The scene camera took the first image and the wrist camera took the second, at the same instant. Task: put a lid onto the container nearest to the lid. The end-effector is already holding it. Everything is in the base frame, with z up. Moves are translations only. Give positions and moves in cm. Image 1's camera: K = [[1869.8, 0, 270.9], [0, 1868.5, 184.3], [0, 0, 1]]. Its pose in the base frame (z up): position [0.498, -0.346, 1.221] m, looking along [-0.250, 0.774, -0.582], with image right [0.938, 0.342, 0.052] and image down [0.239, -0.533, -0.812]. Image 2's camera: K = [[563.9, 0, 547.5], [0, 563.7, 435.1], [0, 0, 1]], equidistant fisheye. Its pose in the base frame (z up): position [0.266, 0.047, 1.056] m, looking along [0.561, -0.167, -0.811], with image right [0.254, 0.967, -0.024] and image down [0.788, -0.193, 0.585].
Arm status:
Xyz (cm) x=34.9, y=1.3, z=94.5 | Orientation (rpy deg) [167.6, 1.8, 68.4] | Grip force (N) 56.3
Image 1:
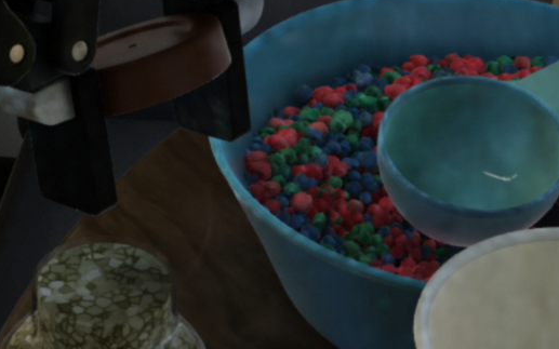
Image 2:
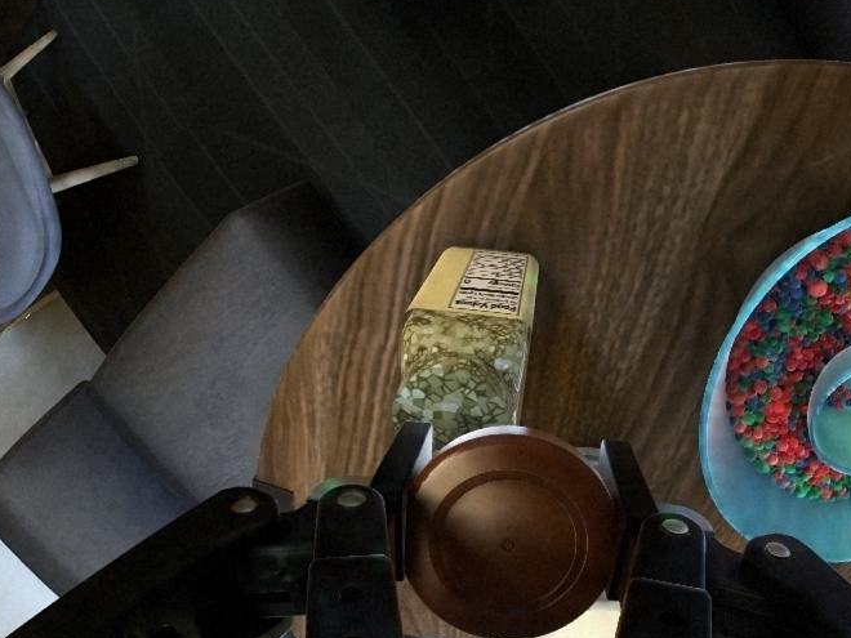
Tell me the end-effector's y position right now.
1.3

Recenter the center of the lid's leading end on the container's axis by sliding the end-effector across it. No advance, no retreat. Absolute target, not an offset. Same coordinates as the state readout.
x=34.8, y=-0.9, z=94.5

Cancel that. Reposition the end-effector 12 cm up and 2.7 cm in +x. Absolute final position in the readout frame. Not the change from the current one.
x=37.6, y=1.3, z=106.5
